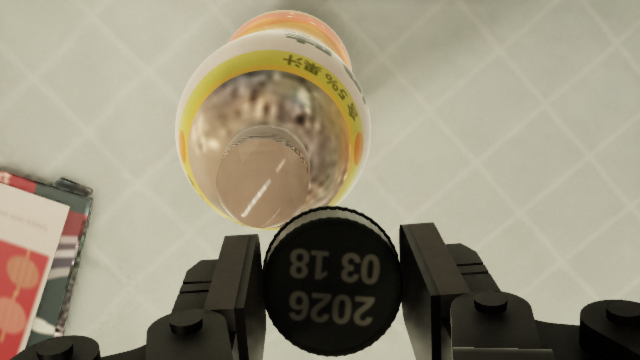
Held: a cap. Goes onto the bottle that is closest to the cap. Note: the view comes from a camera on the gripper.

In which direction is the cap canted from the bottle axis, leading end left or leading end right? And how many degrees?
1° right
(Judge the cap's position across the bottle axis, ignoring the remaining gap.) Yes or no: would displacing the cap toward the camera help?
Yes
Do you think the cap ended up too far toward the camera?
No
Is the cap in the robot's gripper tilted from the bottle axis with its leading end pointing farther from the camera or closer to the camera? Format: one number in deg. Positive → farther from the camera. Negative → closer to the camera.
+13
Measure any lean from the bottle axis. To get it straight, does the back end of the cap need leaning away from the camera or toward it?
Away from the camera
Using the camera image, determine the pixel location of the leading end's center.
(331, 273)
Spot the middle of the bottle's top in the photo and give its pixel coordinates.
(262, 184)
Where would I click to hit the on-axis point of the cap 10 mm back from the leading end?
(332, 281)
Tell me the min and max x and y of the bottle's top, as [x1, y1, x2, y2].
[215, 139, 308, 228]
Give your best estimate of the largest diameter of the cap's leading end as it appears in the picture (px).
137
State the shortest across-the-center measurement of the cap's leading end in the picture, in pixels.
135
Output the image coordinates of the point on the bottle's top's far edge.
(260, 228)
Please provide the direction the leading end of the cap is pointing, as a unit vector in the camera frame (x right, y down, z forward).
[-0.01, -0.05, 1.00]
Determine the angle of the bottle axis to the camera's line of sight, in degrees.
17
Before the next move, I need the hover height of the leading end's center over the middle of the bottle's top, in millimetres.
38.5
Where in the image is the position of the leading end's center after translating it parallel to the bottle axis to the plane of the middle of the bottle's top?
(327, 217)
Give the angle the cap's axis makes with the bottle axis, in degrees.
13
